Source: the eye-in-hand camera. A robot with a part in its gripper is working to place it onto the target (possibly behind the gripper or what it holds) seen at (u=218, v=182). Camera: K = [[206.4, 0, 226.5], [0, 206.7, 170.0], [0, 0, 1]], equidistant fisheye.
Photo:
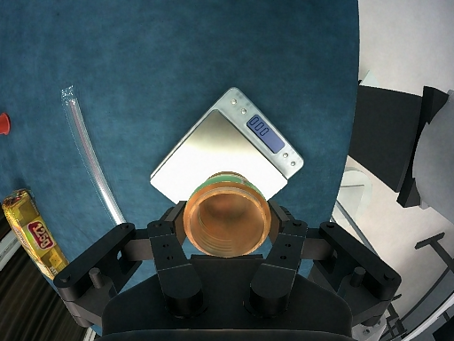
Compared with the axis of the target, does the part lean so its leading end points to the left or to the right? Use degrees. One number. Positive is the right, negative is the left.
0.8
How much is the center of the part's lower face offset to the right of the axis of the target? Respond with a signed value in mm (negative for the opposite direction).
8
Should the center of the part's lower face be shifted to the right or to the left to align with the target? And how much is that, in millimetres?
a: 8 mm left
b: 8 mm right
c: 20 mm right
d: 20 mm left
a
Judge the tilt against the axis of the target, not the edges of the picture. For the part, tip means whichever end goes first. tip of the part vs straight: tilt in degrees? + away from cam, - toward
+10.4°
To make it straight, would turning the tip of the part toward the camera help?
Yes
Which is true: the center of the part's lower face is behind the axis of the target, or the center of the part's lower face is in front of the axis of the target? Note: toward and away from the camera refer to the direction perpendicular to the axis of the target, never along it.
behind
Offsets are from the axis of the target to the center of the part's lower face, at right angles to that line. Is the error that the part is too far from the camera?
Yes
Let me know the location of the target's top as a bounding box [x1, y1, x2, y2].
[147, 107, 290, 237]
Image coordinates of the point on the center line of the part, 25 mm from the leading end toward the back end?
[227, 210]
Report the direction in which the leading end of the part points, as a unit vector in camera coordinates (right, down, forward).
[0.00, -0.25, 0.97]
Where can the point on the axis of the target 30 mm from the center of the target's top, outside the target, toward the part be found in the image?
[217, 200]
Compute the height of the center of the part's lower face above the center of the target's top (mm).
20
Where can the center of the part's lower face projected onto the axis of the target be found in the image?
[217, 193]
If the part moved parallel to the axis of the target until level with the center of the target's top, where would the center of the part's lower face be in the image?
[226, 186]
